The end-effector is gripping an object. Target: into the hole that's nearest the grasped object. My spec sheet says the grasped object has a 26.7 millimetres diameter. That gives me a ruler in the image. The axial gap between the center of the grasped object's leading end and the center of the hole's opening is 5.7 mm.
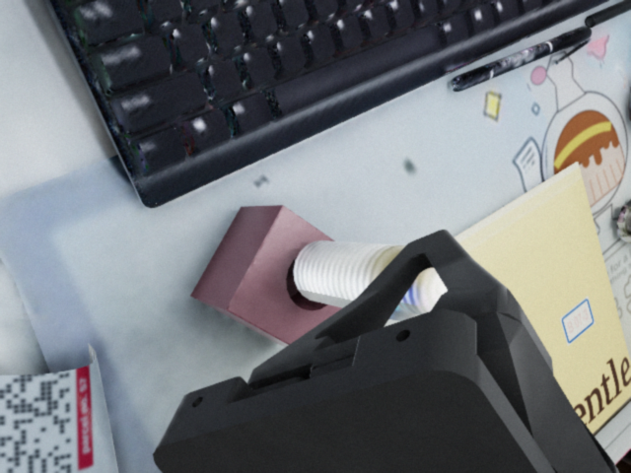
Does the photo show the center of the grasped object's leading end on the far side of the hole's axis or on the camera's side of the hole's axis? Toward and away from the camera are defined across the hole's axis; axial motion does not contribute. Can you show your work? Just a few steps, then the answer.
Leading end at (317, 270), hole at (313, 279)
Gap along the axis ≈ 5.7 mm
Pushed straight in, it lands at (311, 269)
Its miss has a component of 4.2 px towards the camera
Scale that way ≈ 1.91 px/mm
Offset = 4.2 / 1.91 = 2.2 mm
Answer: camera's side

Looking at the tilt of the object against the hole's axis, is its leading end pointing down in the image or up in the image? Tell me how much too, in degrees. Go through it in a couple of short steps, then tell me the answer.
Leading end at (317, 270)
50 mm back along its center line: (387, 281)
If it were straight, that would be at (385, 282)
The difference has a component of 1.5 px up in the image
At about 2.72 px/mm, that's 1.5 / 2.72 = 0.6 mm
Its tail end leans asin(0.6 / 50) = 1° that way, so its leading end points down in the image
Answer: down, 1 degree

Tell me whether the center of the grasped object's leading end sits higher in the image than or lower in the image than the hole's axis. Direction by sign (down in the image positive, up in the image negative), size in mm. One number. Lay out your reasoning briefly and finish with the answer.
Leading end at (317, 270), hole at (313, 279)
Gap along the axis ≈ 5.7 mm
Pushed straight in, it lands at (311, 269)
Its miss has a component of 9.6 px up in the image
Scale that way ≈ 2.21 px/mm
Offset = 9.6 / 2.21 = 4.3 mm
Answer: -4.3

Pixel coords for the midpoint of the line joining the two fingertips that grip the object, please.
(449, 271)

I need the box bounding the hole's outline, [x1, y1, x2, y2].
[286, 249, 339, 310]

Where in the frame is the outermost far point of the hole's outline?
(339, 284)

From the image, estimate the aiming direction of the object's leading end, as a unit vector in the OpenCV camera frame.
[-0.51, -0.02, 0.86]

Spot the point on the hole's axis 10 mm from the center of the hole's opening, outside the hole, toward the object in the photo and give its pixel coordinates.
(325, 282)

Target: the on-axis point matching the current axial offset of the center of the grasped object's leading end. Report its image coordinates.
(320, 281)
